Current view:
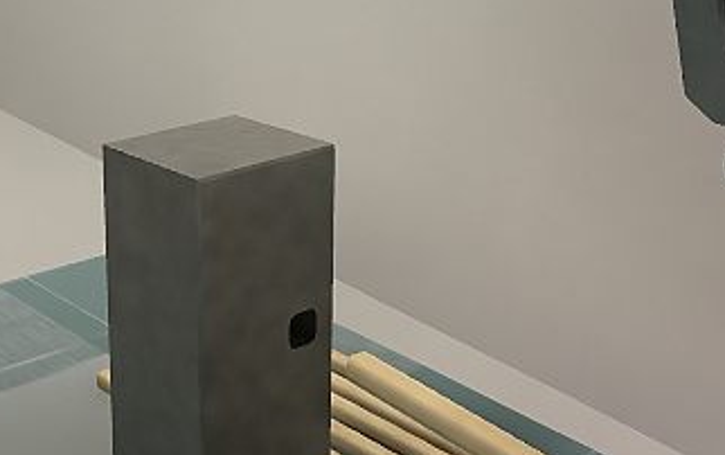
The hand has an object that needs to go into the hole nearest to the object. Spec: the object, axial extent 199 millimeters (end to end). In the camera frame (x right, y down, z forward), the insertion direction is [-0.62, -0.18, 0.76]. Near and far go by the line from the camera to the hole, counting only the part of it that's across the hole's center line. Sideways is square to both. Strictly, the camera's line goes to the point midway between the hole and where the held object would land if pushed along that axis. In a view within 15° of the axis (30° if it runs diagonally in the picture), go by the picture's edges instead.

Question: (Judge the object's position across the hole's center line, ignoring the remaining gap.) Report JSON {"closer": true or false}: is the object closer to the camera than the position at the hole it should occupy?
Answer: {"closer": true}
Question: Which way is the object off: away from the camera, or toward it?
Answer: toward
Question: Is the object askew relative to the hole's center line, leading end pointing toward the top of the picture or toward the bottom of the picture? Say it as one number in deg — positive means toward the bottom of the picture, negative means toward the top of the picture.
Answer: -4
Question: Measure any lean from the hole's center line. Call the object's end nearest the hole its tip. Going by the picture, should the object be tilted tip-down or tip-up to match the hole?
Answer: tip-down
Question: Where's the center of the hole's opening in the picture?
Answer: (302, 328)
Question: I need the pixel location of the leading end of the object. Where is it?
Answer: (355, 364)
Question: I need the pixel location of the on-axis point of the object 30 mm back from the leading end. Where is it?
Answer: (472, 434)
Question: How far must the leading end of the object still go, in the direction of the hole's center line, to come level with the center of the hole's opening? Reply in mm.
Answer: 17.6 mm
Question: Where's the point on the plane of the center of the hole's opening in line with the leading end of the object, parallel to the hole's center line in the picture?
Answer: (294, 335)
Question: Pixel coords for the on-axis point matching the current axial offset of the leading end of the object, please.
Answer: (363, 357)
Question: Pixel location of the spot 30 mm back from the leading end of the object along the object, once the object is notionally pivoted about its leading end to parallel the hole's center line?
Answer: (476, 424)
